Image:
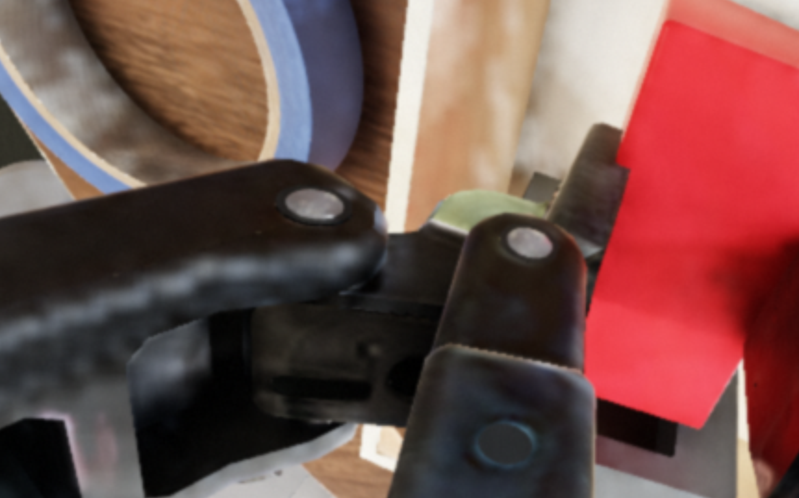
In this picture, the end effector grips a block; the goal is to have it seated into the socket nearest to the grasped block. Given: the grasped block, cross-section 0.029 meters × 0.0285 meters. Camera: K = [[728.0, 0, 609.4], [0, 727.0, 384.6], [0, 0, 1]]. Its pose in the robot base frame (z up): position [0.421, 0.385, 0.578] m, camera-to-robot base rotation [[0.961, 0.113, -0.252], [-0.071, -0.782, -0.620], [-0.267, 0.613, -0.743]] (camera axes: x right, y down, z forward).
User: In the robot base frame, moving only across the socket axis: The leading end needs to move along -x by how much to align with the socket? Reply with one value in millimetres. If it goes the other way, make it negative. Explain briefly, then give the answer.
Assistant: Move right ≈ -3.3 mm, along [0.93, -0.37, -0.02]
Move farther from the camera ≈ -3.7 mm, along [-0.01, 0.01, -1.00]
x: -3.3 × 0.93 + -3.7 × -0.01 = -3.0 mm
Final answer: +3.0
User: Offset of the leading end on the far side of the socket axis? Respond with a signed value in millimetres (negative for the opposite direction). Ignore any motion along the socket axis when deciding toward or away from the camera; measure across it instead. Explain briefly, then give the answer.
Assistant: Leading end at (629, 354), socket at (602, 373)
Gap along the axis ≈ 3.8 mm
Pushed straight in, it lands at (623, 368)
Its miss has a component of 13.1 px farther from the camera
Scale that way ≈ 3.53 px/mm
Offset = 13.1 / 3.53 = 3.7 mm
Final answer: +3.7
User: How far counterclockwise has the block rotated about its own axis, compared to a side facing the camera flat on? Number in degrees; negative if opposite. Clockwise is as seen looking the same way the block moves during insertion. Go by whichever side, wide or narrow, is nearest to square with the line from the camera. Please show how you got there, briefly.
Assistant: Across its leading end, its midline runs from (554, 329) to (703, 377)
Square to the camera, that would run from (557, 321) to (701, 386)
So it's rolled about 10° counterclockwise
Final answer: +10
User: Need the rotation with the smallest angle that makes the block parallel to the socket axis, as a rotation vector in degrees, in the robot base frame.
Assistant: [0, 0, 1]
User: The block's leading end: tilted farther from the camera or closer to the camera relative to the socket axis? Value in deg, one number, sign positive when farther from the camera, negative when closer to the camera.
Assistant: 0
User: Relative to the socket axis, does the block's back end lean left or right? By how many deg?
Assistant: Right, 1°
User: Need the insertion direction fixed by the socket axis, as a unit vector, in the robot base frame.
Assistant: [-0.37, -0.93, 0.00]
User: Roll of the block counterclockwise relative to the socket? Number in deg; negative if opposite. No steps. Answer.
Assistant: +1
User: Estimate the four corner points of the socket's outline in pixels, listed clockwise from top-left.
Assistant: (539, 300), (685, 348), (674, 458), (501, 404)
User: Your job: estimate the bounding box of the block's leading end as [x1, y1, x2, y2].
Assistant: [539, 285, 705, 432]
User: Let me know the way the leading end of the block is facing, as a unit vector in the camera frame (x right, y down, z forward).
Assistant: [-0.30, 0.68, 0.66]
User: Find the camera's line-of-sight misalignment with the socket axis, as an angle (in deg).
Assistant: 49°
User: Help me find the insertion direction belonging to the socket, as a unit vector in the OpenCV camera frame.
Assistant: [-0.29, 0.69, 0.67]
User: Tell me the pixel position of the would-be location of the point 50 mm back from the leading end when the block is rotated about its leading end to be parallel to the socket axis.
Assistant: (740, 95)
